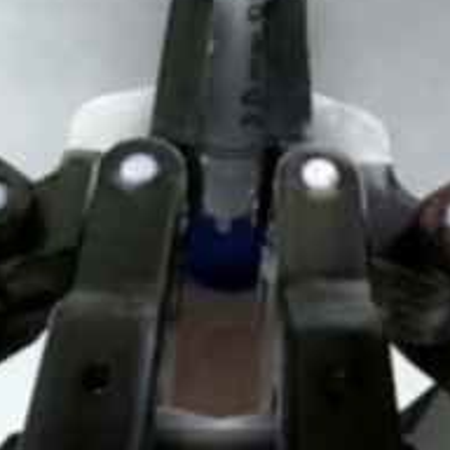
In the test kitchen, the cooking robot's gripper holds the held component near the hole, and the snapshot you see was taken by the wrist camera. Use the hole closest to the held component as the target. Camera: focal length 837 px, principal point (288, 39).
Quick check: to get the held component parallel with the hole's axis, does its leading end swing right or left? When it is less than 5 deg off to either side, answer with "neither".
neither
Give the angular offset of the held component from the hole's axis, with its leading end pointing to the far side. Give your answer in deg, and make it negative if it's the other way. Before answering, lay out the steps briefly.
Leading end at (223, 231)
30 mm back along its center line: (233, 93)
If it were straight, that would be at (234, 111)
The difference has a component of 20.2 px to the far side
At about 3.6 px/mm, that's 20.2 / 3.6 = 5.6 mm
Its rear end leans asin(5.6 / 30) = 11° that way, so its leading end points to the near side
=> -11
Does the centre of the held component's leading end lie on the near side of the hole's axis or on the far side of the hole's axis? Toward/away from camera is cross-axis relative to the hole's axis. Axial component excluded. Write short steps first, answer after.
Leading end at (223, 231), hole at (229, 252)
Gap along the axis ≈ 1.9 mm
Pushed straight in, it lands at (222, 238)
Its miss has a component of 13.4 px to the far side
Scale that way ≈ 4.02 px/mm
Offset = 13.4 / 4.02 = 3.3 mm
=> Far side
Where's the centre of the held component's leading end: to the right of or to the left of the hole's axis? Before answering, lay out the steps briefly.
Leading end at (223, 231), hole at (229, 252)
Gap along the axis ≈ 1.9 mm
Pushed straight in, it lands at (222, 238)
Its miss has a component of 7.7 px left
Scale that way ≈ 5.22 px/mm
Offset = 7.7 / 5.22 = 1.5 mm
=> Left
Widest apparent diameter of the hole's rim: 95 px
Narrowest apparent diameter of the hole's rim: 74 px
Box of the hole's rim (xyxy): [181, 217, 276, 291]
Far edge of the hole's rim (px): (232, 217)
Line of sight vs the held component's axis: 53 deg
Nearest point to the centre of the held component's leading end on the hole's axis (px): (229, 245)
